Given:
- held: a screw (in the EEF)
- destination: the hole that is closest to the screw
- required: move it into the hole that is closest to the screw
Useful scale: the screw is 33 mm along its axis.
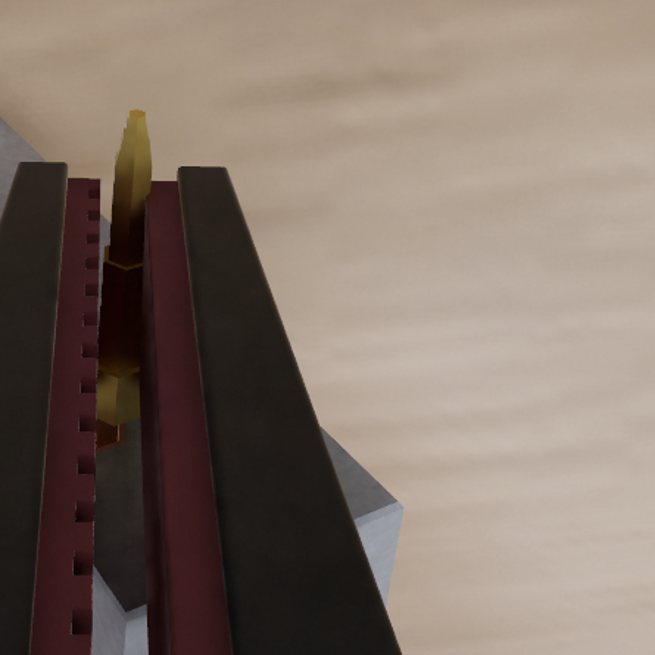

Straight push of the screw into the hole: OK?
No. Tilt the screw's rear end 4 deg away from the camera, pivoting on its leading end. Shift the screw 3 mm left. Then guide it straight in.
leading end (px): x=114, y=404
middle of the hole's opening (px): x=87, y=426
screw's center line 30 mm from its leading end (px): x=135, y=143
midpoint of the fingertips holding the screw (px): x=120, y=288
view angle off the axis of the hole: 51 deg
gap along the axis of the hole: 3 mm
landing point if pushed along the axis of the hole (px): x=113, y=426
